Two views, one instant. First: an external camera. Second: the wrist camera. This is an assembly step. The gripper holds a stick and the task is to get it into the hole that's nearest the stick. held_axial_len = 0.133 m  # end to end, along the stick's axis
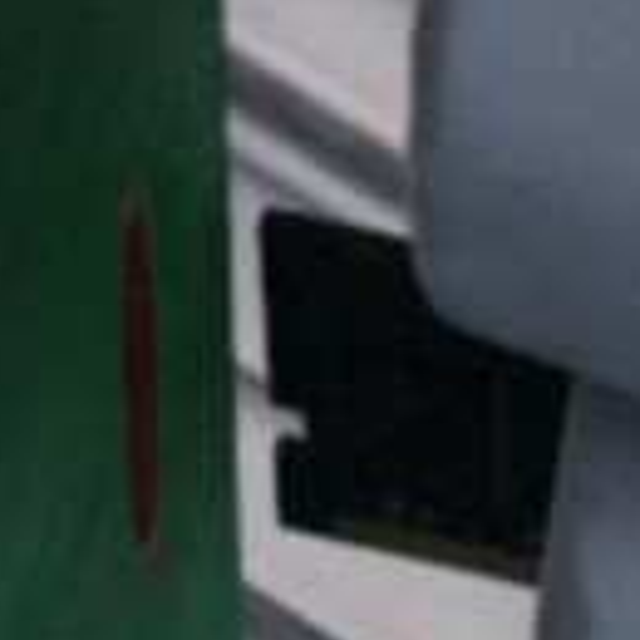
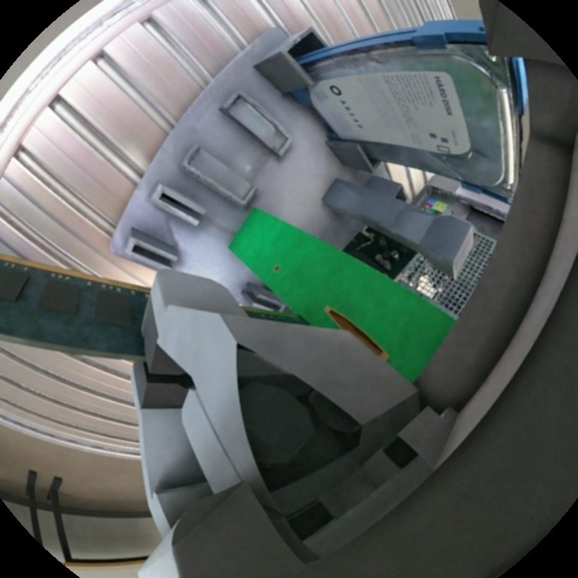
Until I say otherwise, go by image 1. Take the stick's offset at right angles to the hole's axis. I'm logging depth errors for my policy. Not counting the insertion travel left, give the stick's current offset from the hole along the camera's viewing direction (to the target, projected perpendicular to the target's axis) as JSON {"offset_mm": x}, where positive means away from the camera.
{"offset_mm": 14.5}
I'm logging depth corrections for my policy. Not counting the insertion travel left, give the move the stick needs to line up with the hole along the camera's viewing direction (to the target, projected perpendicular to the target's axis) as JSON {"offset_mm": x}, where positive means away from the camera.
{"offset_mm": -14.5}
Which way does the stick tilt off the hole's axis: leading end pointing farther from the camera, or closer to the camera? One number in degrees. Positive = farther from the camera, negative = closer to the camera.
-2
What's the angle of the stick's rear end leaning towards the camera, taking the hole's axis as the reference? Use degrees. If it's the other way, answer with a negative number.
-2
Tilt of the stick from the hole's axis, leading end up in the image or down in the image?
down
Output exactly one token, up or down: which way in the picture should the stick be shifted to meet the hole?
down
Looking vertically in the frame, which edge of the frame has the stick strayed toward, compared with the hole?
The top edge
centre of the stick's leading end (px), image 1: [269, 370]
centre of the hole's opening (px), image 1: [140, 381]
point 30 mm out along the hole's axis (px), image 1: [616, 571]
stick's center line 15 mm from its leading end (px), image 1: [513, 429]
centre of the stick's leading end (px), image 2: [320, 335]
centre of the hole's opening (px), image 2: [354, 331]
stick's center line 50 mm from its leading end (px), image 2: [221, 326]
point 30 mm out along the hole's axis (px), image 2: [314, 314]
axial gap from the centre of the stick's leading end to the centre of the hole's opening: 3.0 mm
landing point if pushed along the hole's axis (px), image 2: [324, 336]
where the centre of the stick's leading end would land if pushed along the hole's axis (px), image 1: [224, 352]
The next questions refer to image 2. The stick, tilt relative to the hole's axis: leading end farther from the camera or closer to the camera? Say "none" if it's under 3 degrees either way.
none
